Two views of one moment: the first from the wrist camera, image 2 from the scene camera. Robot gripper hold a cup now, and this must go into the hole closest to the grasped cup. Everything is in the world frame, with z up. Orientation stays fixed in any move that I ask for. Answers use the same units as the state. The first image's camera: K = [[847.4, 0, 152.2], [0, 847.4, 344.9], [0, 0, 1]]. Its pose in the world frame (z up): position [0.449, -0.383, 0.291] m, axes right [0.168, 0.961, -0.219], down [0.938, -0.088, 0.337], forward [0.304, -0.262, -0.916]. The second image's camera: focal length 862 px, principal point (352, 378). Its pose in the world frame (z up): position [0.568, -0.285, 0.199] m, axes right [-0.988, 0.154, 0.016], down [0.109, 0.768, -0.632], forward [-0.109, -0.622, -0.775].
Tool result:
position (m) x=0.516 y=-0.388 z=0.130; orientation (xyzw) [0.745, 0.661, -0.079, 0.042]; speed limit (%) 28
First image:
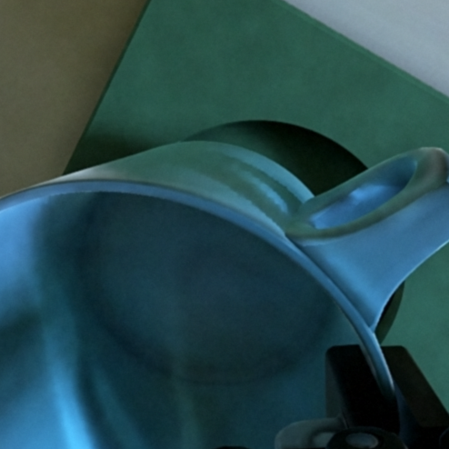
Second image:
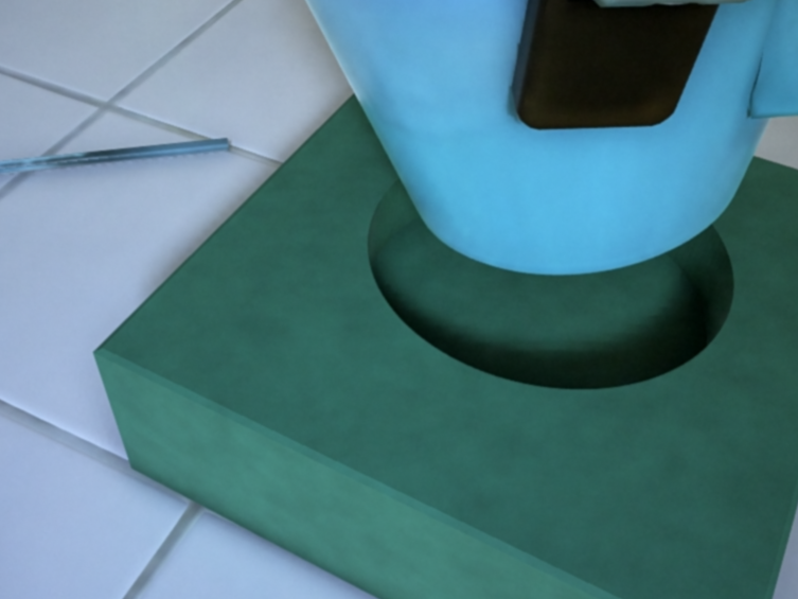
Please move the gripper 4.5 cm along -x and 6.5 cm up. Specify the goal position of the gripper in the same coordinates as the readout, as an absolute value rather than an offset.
x=0.471 y=-0.388 z=0.195
